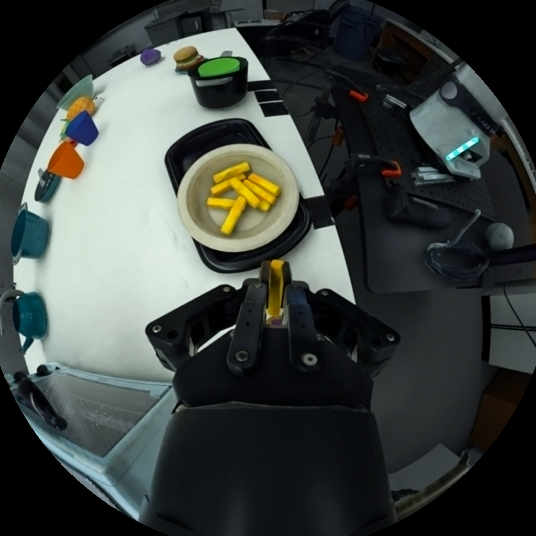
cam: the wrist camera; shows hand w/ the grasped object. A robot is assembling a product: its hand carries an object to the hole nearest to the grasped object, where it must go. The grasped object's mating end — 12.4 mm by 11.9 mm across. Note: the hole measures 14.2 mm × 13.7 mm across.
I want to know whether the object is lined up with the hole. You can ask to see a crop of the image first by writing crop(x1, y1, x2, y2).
crop(220, 250, 320, 350)
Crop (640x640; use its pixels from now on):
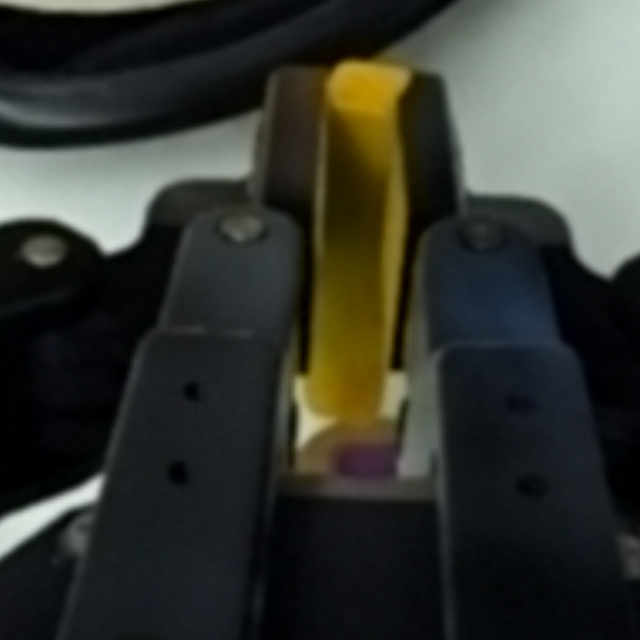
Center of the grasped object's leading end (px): [345, 403]
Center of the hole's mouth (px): [383, 477]
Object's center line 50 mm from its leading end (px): [370, 101]
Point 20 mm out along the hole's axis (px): [396, 383]
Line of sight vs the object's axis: 48.8°
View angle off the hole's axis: 45.4°
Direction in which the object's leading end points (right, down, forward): [-0.05, 0.88, 0.47]
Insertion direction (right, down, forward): [-0.06, 0.88, 0.48]
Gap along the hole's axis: 19.2 mm
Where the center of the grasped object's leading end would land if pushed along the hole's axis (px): [335, 493]
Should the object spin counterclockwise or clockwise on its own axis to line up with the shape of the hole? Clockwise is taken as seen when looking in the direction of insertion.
Counterclockwise
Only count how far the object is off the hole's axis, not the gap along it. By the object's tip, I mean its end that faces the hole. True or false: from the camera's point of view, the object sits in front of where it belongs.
True
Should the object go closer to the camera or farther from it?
Farther
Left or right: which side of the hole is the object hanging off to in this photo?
left
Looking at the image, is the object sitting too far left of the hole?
Yes
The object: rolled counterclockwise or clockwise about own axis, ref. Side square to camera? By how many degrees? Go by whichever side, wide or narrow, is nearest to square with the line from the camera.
Clockwise, 10.5°
